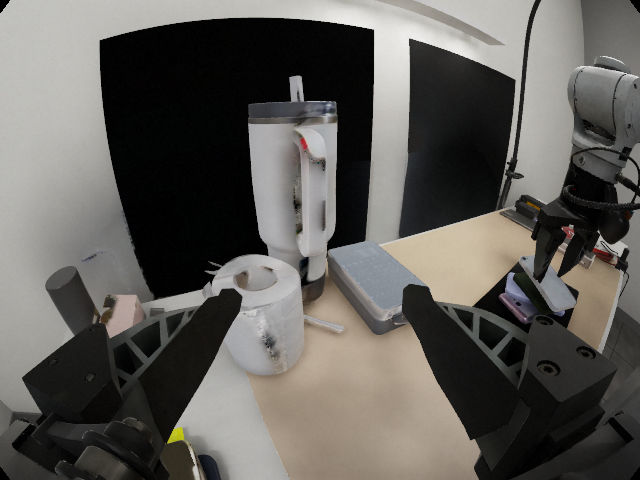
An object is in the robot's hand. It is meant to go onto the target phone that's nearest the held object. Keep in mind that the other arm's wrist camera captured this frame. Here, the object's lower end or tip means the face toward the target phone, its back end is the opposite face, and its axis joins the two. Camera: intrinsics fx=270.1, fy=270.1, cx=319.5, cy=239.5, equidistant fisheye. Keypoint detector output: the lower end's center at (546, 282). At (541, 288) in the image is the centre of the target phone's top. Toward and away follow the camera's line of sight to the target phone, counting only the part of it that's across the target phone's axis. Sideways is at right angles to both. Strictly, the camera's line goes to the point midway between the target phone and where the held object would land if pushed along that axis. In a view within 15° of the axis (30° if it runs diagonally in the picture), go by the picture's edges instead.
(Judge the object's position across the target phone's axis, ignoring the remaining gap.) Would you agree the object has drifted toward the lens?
Yes
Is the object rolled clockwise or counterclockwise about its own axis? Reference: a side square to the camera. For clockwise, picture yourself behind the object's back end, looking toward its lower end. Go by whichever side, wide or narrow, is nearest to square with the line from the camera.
Clockwise
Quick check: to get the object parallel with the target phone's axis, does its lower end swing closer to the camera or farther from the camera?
Closer
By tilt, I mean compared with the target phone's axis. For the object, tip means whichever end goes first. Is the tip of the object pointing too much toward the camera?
No
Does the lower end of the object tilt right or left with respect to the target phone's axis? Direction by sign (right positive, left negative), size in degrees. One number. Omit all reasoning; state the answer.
-5
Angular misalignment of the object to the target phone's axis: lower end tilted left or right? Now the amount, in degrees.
Left, 5°
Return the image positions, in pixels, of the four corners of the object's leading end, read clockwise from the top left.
(516, 259), (540, 258), (576, 307), (553, 313)
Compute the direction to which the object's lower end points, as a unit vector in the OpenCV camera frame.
[0.01, 0.81, 0.59]
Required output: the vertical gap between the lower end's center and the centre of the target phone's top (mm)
23.0 mm
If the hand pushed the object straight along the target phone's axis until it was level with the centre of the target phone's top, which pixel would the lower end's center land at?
(540, 294)
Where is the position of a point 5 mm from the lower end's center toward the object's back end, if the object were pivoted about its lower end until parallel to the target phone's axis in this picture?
(548, 279)
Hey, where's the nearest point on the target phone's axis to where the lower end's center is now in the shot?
(546, 277)
